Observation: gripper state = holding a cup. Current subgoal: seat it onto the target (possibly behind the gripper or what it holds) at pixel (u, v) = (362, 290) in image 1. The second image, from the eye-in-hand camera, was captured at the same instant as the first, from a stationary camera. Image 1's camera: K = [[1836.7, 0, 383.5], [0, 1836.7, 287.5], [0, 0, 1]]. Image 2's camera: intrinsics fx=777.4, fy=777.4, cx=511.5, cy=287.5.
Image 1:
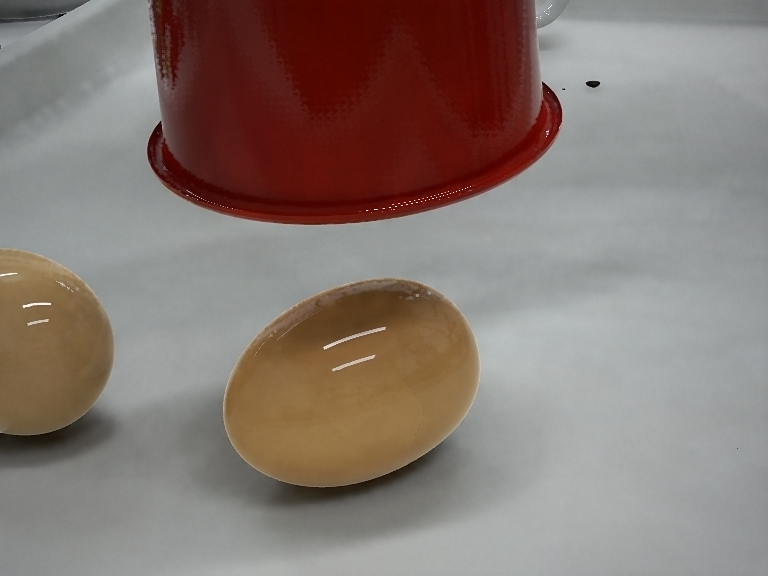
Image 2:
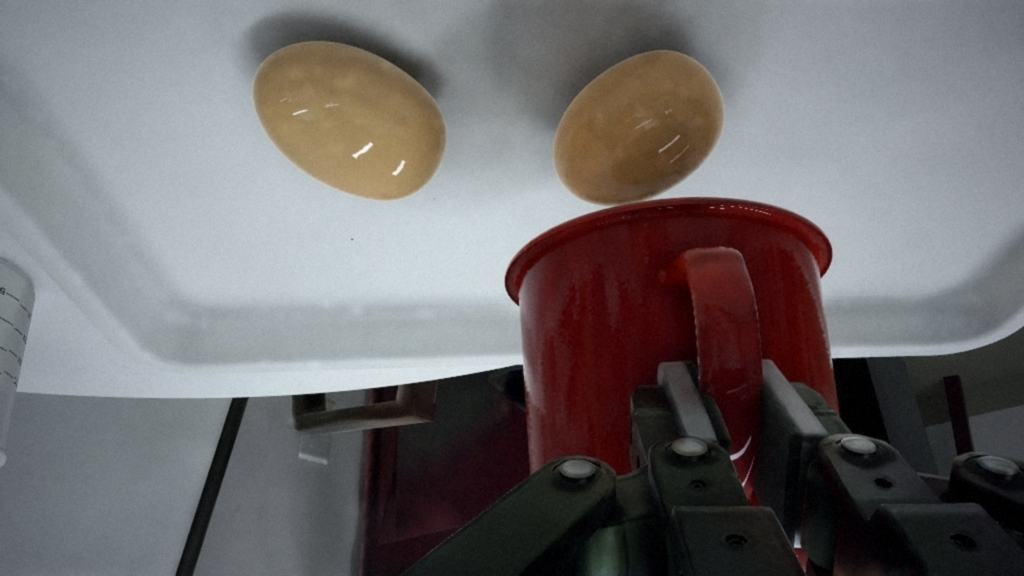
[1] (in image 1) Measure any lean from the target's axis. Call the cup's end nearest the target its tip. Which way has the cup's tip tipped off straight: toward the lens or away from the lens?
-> Away from the lens, by 7°.
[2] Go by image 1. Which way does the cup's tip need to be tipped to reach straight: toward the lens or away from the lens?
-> Toward the lens, by 7°.
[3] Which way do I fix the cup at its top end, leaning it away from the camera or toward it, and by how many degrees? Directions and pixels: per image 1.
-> Away from the camera, 7°
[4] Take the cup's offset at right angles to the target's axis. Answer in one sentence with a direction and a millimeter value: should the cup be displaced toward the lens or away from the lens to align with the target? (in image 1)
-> It should be displaced 4.1 mm toward the lens.
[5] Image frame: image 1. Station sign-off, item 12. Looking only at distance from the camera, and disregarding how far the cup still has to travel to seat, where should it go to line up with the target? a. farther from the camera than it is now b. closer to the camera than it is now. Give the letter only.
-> b
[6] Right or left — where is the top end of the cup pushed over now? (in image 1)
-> It is pushed over to the left.
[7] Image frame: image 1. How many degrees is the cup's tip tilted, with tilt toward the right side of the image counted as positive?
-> 3°
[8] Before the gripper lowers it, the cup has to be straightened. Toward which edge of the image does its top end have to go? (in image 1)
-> Right
